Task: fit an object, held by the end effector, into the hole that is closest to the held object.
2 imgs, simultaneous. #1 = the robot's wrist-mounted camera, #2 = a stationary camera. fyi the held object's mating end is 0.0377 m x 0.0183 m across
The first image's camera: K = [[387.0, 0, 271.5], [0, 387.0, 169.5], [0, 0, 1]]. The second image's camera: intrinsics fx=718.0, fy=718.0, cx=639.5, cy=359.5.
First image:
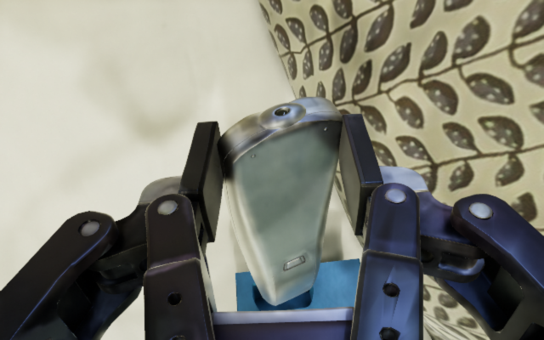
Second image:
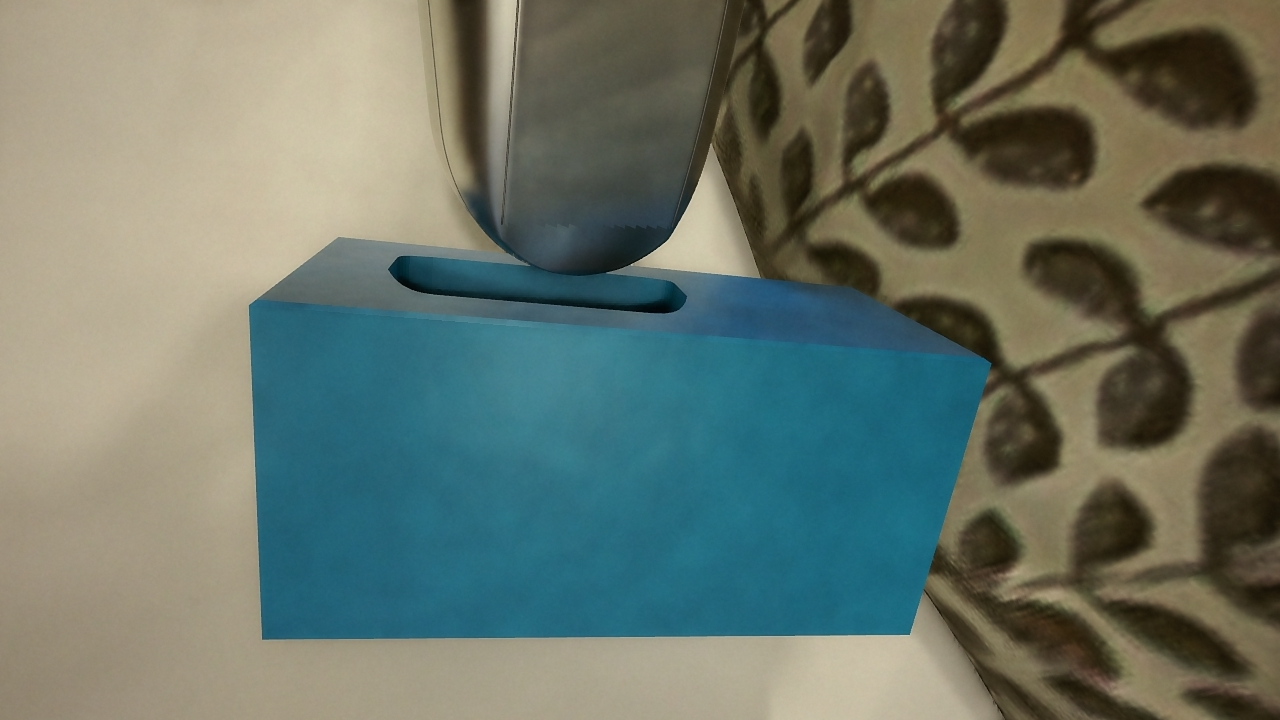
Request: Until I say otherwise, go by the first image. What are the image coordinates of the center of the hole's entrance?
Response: (283, 293)
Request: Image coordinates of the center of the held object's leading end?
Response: (287, 292)
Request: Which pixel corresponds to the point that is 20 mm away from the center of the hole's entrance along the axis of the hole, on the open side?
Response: (282, 280)
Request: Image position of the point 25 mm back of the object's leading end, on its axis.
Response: (287, 278)
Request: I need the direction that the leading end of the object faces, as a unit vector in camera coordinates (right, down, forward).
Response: [0.04, 0.59, 0.81]
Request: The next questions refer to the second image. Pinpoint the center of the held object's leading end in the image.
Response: (568, 265)
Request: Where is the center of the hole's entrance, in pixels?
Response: (543, 283)
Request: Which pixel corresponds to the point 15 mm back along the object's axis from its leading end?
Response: (578, 155)
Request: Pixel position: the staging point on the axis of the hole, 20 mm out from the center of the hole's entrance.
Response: (557, 135)
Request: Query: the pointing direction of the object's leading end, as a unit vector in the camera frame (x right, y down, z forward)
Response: [-0.13, 0.91, 0.40]
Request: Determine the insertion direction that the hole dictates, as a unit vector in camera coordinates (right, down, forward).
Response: [-0.13, 0.94, 0.31]
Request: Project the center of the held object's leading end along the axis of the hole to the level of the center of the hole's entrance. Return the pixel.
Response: (565, 287)
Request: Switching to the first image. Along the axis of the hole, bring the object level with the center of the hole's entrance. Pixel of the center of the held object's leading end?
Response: (287, 294)
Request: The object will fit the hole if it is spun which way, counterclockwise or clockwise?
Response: clockwise
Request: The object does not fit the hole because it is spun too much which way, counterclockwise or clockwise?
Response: counterclockwise
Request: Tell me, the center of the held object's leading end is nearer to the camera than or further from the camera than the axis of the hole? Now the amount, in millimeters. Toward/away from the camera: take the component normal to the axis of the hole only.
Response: Nearer, 0.5 mm
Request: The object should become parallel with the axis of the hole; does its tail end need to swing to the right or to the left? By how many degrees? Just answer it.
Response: 0 degrees
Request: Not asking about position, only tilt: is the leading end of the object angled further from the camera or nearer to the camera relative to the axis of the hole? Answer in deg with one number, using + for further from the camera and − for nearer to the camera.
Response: 6
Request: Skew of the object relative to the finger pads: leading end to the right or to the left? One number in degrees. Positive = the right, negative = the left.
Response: -1
